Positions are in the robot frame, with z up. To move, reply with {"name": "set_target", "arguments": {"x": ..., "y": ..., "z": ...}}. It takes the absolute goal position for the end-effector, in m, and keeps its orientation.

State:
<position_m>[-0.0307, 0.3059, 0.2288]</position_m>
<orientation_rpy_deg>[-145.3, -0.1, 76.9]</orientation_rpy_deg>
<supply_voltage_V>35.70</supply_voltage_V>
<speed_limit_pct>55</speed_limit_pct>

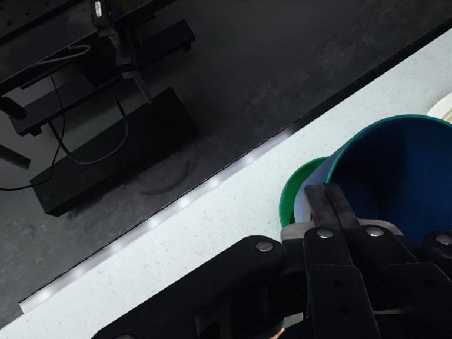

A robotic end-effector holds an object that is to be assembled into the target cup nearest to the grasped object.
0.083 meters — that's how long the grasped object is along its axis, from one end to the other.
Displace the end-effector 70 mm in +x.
{"name": "set_target", "arguments": {"x": 0.0393, "y": 0.3059, "z": 0.2288}}
